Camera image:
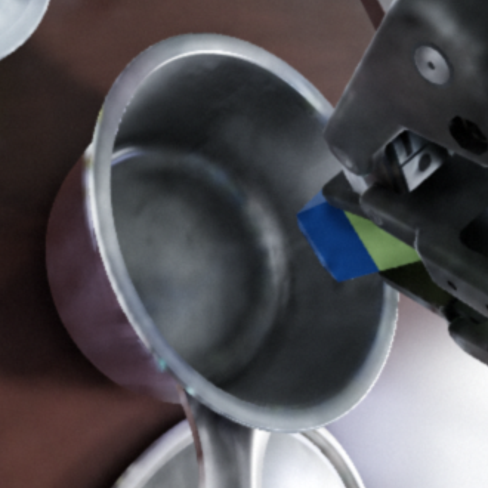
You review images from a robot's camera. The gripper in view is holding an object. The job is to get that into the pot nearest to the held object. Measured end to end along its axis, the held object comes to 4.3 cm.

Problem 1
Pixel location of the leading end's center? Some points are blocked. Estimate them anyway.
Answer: (324,232)
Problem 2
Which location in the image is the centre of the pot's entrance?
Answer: (282,213)
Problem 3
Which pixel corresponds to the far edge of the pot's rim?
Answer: (366,183)
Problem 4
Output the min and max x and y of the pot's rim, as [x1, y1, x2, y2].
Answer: [110, 52, 386, 409]
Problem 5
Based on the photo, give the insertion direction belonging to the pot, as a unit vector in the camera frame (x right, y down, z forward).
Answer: [-0.68, 0.32, 0.66]
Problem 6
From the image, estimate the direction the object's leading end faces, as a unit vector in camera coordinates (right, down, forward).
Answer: [-0.69, 0.32, 0.65]
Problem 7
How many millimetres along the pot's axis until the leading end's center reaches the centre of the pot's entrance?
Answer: 2.3 mm
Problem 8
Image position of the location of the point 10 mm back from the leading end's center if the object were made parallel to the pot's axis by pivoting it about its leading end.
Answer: (343,225)
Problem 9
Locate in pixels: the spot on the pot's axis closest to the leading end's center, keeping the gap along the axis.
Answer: (286,211)
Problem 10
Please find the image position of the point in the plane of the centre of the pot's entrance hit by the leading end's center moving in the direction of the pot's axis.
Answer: (320,234)
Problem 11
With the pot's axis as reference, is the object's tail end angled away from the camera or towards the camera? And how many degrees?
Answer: 1 deg away
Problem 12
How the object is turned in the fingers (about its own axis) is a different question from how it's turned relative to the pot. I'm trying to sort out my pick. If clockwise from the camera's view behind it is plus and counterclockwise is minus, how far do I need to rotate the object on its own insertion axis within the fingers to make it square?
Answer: -10°
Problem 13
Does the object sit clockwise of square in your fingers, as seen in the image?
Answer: Yes
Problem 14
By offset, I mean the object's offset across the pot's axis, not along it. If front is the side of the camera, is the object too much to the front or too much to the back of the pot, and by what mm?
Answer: Too much to the back, 17.8 mm.
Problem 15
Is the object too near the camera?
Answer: No
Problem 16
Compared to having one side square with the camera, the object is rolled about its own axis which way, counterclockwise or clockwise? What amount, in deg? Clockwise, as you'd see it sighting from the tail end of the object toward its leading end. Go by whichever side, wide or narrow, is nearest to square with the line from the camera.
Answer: 18 deg counterclockwise
